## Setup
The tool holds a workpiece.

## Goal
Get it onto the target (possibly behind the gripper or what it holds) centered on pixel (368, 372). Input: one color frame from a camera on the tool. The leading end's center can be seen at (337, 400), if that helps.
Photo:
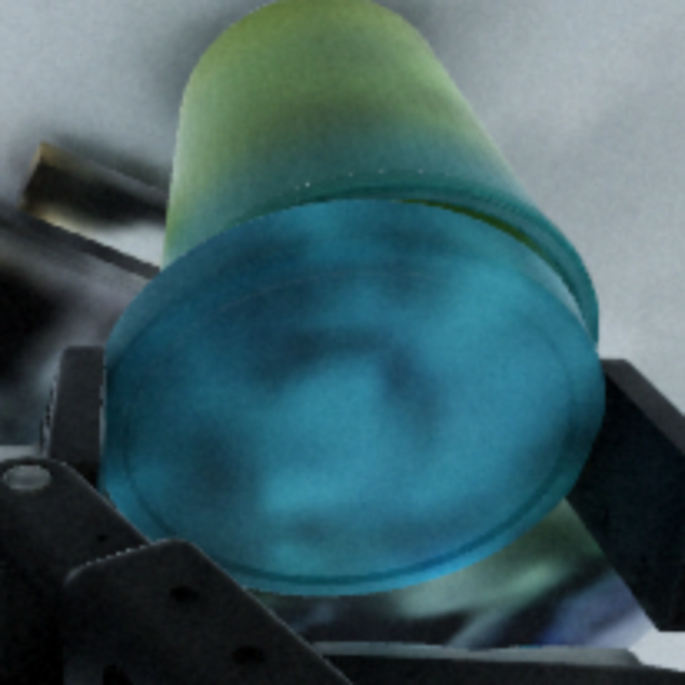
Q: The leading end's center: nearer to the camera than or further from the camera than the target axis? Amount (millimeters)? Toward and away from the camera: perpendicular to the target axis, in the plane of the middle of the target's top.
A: 3.1 mm further

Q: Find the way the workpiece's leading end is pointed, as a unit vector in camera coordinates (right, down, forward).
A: [0.01, -0.66, 0.75]

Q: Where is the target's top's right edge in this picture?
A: (603, 326)

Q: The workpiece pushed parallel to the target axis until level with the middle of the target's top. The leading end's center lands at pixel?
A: (336, 393)

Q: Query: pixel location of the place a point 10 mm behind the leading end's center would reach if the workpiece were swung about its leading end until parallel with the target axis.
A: (346, 449)

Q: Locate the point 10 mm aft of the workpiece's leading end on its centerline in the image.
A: (345, 449)

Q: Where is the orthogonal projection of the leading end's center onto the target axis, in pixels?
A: (370, 378)

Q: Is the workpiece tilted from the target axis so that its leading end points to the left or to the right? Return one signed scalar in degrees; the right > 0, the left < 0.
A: 0.6
